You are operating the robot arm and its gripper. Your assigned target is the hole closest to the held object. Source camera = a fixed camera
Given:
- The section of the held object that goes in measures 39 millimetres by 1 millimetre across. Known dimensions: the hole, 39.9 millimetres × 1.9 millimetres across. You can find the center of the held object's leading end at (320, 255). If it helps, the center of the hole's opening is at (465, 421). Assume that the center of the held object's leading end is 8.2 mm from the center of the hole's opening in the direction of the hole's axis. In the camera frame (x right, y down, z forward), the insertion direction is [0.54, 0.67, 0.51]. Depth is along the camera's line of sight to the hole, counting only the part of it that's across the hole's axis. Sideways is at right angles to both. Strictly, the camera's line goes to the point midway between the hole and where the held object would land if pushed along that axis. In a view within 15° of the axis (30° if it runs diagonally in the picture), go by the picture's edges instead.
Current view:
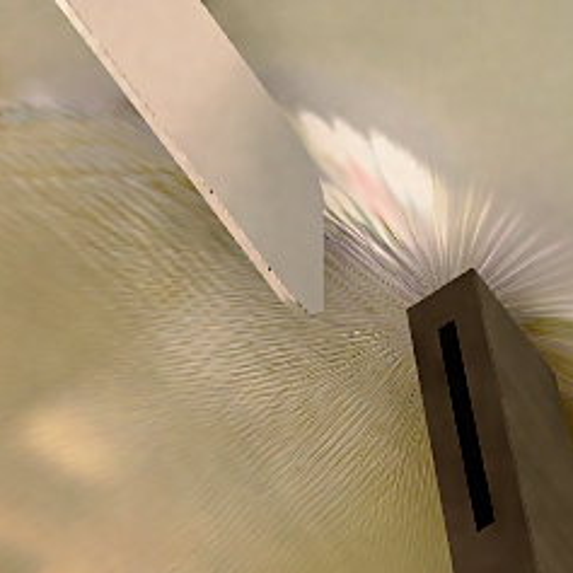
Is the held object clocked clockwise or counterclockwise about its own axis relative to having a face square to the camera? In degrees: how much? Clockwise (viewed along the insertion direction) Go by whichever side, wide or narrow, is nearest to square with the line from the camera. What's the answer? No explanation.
Clockwise, 15.6°
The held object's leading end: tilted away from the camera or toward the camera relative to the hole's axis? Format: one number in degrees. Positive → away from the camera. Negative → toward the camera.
-2.0
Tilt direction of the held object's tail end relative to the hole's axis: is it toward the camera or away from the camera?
Away
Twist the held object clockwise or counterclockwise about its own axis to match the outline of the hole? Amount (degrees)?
Counterclockwise, 3.2°
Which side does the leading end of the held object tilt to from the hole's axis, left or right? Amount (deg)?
Left, 1.6°
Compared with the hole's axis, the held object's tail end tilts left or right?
Right
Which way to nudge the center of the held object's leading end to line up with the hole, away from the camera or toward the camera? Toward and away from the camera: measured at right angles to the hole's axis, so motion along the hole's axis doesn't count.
Toward
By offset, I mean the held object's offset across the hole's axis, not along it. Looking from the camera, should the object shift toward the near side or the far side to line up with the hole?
Near side
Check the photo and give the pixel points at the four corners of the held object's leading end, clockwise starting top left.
(317, 188), (325, 184), (324, 326), (315, 331)
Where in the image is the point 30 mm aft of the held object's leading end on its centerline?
(150, 25)
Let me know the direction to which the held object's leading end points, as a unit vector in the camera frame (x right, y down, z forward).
[0.53, 0.70, 0.48]
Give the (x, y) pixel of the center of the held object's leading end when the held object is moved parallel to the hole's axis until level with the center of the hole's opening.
(366, 312)
